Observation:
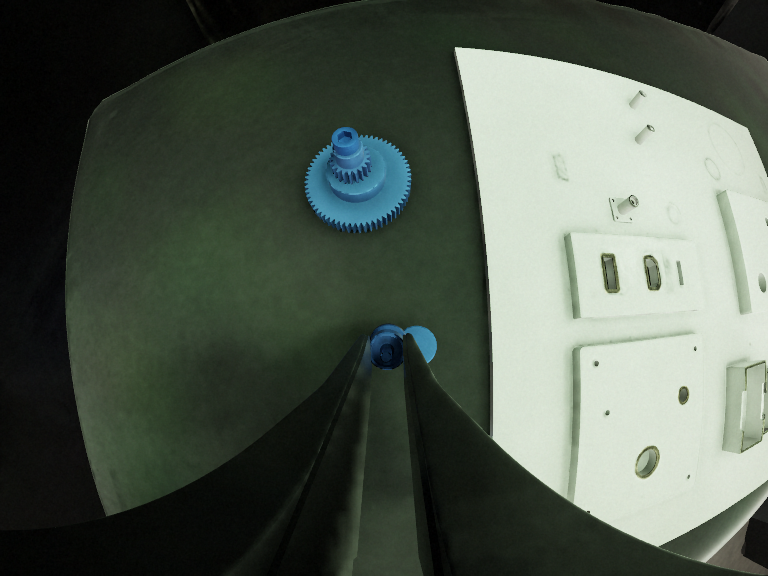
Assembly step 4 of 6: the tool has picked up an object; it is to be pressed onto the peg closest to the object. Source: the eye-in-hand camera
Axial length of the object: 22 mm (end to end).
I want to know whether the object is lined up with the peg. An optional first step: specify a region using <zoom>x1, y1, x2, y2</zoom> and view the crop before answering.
<zoom>300, 260, 450, 410</zoom>
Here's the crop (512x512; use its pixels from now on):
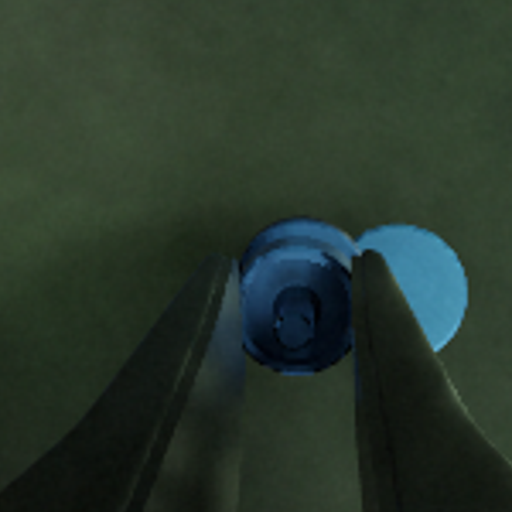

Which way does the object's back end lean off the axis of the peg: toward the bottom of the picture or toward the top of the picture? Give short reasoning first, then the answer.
Leading end at x=302, y=278
20 mm back along its center line: x=294, y=326
If it were straight, that would be at x=298, y=270
The difference has a component of 55.2 px toward the bottom of the picture
At about 10.61 px/mm, that's 55.2 / 10.61 = 5.2 mm
Its back end leans asin(5.2 / 20) = 15° that way, so its leading end points toward the top of the picture
Answer: down

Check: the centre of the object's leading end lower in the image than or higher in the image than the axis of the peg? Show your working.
Leading end at x=302, y=278, peg at x=397, y=293
Gap along the axis ≈ 3.2 mm
Pushed straight on, it lands at x=302, y=280
Its miss has a component of 14.1 px toward the top of the picture
Scale that way ≈ 8.77 px/mm
Offset = 14.1 / 8.77 = 1.6 mm
Answer: higher

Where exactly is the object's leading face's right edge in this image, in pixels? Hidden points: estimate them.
x=367, y=278

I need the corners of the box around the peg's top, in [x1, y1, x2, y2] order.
[327, 224, 467, 363]

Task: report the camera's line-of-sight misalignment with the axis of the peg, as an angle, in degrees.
4 deg

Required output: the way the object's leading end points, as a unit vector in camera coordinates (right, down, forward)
[0.05, -0.07, 1.00]
